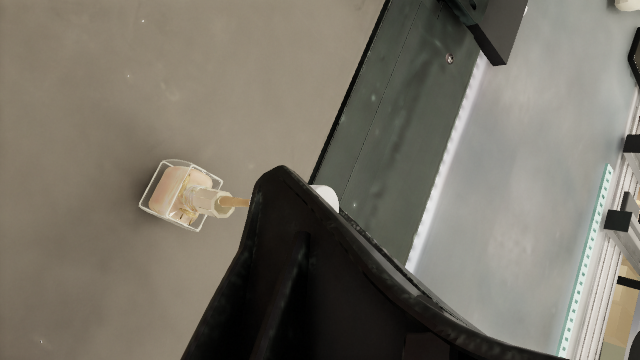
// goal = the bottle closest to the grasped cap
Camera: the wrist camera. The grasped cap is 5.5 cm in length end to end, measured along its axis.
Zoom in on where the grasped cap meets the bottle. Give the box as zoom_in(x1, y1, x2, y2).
zoom_in(190, 150, 290, 250)
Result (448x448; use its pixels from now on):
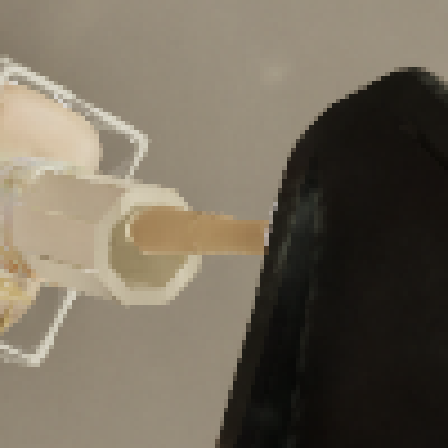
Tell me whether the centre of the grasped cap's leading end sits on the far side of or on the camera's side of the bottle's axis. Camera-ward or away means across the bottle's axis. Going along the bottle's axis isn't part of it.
Camera's side
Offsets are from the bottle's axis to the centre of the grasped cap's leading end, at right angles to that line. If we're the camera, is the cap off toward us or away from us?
toward us
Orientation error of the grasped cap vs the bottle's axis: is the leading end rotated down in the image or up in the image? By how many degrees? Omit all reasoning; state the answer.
5.5° down
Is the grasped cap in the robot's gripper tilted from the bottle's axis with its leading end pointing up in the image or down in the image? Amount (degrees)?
5.5° down
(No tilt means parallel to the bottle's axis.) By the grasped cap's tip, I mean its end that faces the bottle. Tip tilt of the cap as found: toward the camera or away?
As found, the tip is tilted 7.5° toward the camera.
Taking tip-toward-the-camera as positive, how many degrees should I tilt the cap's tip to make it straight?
-7.5 degrees
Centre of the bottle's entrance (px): (148, 246)
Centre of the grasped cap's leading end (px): (134, 227)
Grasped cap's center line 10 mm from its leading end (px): (204, 233)
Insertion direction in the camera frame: [-0.64, -0.08, 0.77]
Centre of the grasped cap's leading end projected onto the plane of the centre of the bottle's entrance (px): (123, 224)
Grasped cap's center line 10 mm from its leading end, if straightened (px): (189, 241)
